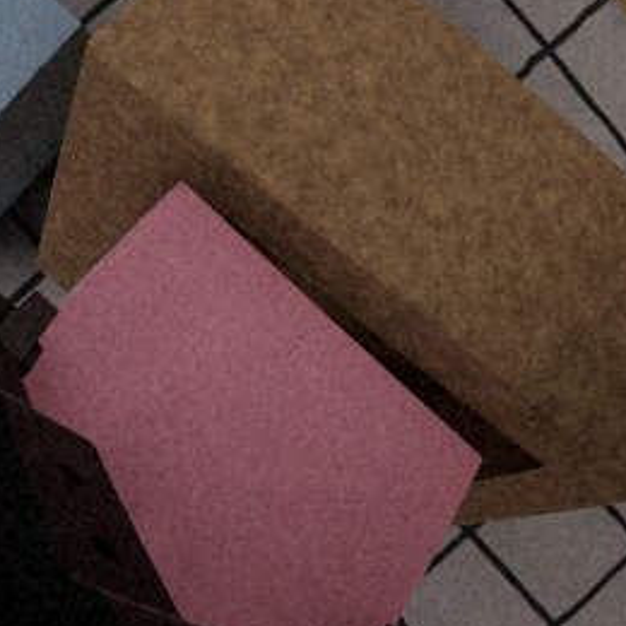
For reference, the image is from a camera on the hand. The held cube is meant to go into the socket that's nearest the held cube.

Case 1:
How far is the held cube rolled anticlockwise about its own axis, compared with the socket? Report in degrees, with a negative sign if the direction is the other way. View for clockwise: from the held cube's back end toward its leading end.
-8
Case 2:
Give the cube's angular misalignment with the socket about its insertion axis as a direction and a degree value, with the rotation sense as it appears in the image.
clockwise 8 deg
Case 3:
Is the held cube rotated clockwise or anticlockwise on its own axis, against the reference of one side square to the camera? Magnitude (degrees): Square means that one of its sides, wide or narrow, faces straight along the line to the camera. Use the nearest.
clockwise, 15°
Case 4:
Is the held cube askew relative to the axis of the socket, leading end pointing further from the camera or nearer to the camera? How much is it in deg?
further, 5°
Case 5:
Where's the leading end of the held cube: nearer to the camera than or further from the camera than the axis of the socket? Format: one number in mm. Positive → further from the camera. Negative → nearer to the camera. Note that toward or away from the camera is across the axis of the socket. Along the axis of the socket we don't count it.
-3.6
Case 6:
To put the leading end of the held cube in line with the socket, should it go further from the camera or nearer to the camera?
further
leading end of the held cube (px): (248, 368)
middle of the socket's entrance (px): (314, 388)
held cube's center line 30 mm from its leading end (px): (161, 489)
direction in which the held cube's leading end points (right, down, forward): [0.50, -0.65, 0.57]
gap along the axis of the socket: 5.8 mm
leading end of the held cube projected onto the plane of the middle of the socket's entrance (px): (264, 345)
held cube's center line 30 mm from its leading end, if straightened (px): (159, 492)
